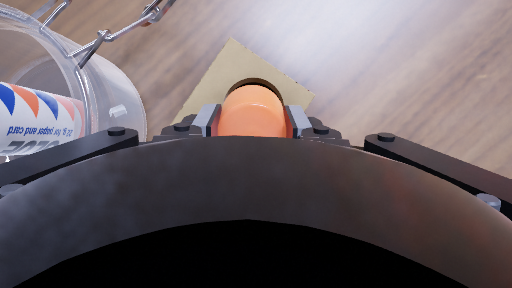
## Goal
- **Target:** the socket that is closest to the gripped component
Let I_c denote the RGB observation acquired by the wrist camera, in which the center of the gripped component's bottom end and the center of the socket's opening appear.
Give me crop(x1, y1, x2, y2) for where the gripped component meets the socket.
crop(190, 50, 330, 190)
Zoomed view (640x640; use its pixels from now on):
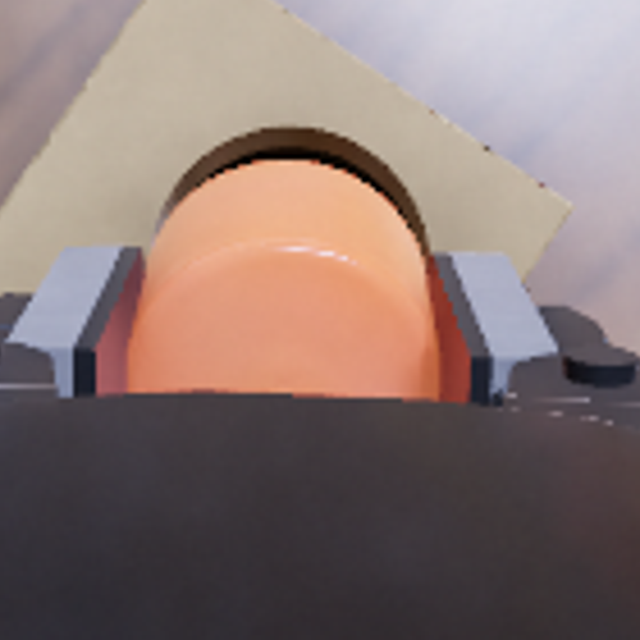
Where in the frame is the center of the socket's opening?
(290,266)
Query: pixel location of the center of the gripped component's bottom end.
(285,298)
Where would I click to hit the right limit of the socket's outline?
(430,266)
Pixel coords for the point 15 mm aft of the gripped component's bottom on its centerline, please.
(284,353)
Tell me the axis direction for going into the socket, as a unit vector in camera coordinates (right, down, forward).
[-0.01, -0.01, 1.00]
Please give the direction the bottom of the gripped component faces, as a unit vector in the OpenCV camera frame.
[0.00, -0.39, 0.92]
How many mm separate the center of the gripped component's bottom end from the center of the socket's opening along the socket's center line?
Can't tell exactly from nearly end-on: about 2 to 21 mm. A side view would settle it.
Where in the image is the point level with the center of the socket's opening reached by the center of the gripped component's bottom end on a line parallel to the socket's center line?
(285,304)
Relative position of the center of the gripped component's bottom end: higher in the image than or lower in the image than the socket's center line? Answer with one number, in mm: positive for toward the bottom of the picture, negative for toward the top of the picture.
+3.8
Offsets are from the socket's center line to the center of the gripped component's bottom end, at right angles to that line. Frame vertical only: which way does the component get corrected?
Toward the top
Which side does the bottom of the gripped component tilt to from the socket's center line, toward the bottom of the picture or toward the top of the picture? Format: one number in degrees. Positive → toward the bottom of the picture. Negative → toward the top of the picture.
-22.2
